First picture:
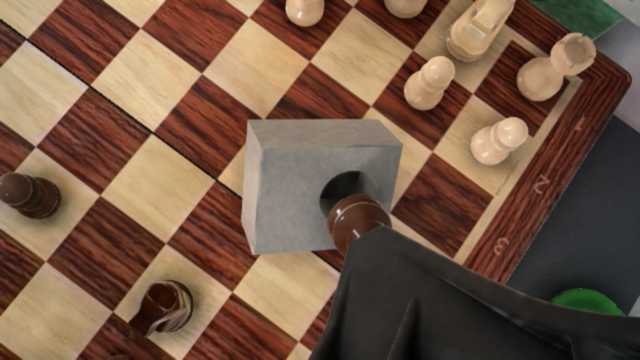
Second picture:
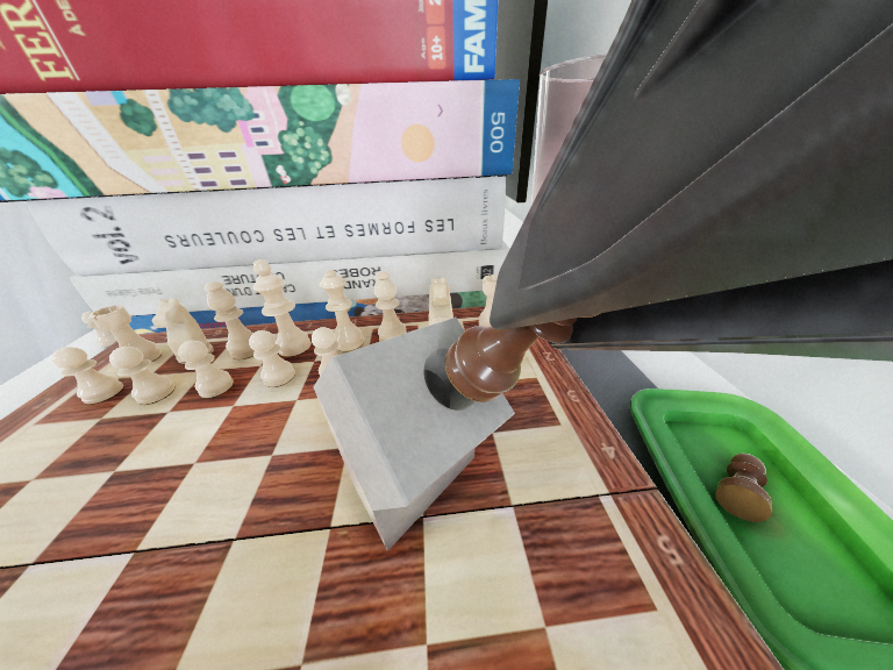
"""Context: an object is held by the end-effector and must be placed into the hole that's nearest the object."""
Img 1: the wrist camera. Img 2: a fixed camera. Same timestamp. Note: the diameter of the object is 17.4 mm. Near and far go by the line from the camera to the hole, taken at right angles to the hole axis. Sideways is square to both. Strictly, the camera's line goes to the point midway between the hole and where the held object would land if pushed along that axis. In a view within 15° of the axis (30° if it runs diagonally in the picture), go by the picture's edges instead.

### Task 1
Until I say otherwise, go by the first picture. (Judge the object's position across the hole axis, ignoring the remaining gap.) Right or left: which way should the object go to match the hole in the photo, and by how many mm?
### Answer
Right, 2.0 mm
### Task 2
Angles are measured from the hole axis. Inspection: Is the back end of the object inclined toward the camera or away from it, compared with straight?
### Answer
The back end is inclined 6° toward the camera.
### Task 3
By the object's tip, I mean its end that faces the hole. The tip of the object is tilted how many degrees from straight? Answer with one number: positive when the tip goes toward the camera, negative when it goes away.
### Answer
-6°
